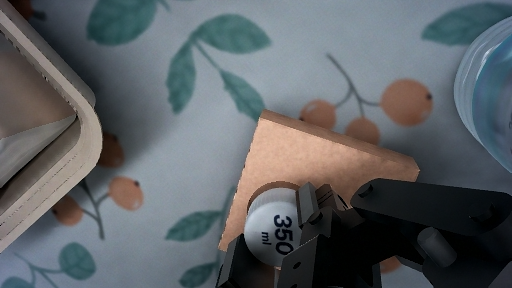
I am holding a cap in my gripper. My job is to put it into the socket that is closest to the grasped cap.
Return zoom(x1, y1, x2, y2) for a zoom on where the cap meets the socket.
zoom(200, 130, 350, 280)
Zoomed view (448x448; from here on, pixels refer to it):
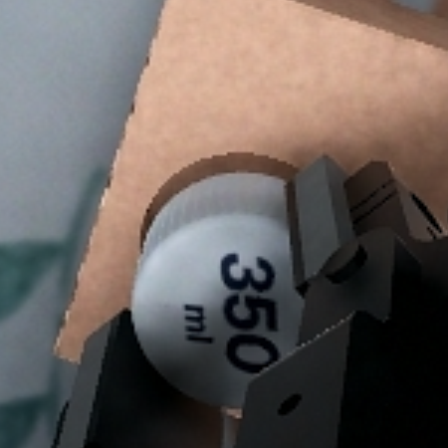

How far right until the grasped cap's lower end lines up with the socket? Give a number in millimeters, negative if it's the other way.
-1

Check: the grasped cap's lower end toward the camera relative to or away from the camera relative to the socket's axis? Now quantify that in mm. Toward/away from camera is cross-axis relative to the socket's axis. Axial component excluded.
toward, 4 mm

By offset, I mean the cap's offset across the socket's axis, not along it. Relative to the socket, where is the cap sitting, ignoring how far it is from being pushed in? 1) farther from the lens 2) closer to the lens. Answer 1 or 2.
2

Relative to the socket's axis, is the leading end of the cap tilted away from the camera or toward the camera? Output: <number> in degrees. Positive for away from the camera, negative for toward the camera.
0.5

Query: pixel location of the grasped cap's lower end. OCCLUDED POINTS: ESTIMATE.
(245, 267)

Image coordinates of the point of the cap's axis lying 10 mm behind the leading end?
(241, 301)

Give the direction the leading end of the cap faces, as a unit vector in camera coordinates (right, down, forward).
[0.10, -0.30, 0.95]

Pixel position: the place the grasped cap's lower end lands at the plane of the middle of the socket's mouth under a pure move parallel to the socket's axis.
(252, 226)

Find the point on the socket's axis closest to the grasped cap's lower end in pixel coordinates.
(236, 292)
